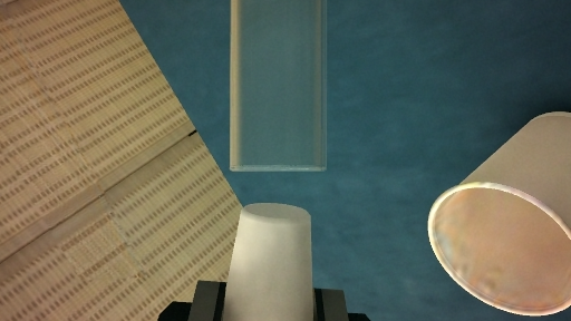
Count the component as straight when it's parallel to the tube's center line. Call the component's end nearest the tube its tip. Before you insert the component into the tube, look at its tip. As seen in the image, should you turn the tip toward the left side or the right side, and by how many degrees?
The left side, 5 degrees
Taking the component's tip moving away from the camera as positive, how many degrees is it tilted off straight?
-10°
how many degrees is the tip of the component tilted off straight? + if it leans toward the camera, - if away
+10°
